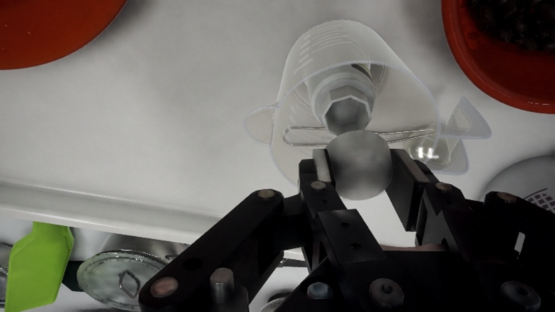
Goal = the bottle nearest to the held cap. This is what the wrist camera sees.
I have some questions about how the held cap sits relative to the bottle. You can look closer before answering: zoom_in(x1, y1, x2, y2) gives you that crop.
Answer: zoom_in(290, 70, 430, 210)
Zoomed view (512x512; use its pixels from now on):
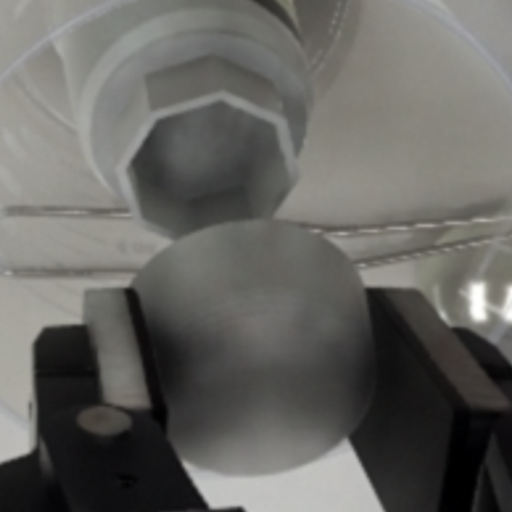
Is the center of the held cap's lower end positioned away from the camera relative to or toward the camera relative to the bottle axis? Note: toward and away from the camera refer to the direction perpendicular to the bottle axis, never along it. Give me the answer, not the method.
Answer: away
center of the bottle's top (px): x=207, y=173
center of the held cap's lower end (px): x=240, y=323
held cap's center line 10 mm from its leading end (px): x=252, y=373
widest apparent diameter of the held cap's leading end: 253 px
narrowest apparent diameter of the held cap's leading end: 192 px
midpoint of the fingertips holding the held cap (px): x=237, y=357
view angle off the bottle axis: 33 deg
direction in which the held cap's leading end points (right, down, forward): [0.03, -0.61, 0.79]
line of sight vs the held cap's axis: 39 deg
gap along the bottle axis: 26 mm
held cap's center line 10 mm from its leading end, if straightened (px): x=252, y=373
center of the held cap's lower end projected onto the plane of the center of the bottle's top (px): x=215, y=212
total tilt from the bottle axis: 1 deg
